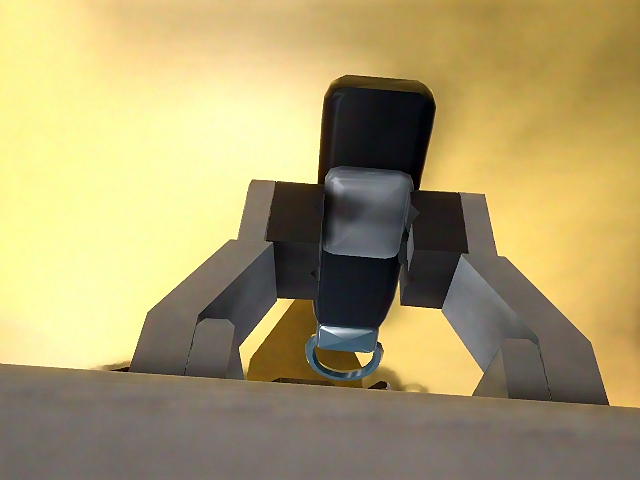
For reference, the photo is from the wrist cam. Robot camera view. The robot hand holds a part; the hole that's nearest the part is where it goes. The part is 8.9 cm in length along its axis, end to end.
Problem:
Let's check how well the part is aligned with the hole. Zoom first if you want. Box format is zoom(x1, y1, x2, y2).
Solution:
zoom(150, 150, 480, 480)
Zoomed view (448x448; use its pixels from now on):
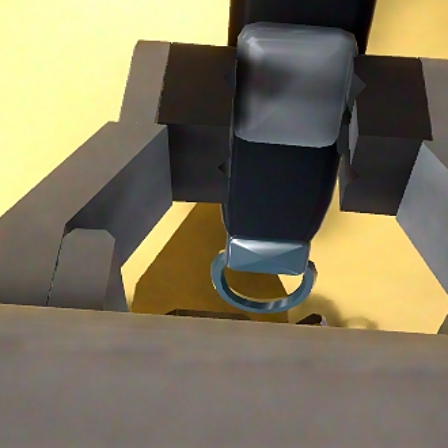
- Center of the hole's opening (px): (208, 327)
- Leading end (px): (258, 309)
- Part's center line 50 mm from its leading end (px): (283, 135)
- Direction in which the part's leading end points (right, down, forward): [-0.05, 0.74, 0.67]
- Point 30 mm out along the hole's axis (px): (212, 244)
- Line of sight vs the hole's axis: 31°
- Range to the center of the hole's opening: 17.0 cm
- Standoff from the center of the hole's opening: 13 mm
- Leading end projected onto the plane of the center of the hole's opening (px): (254, 342)
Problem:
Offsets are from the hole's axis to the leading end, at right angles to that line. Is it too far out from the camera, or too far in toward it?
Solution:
Too far in toward the camera, 3 mm.
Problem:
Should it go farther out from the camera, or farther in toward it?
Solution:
Farther out from the camera, 3 mm.
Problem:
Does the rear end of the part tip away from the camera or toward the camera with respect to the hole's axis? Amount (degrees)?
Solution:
Away, 1°
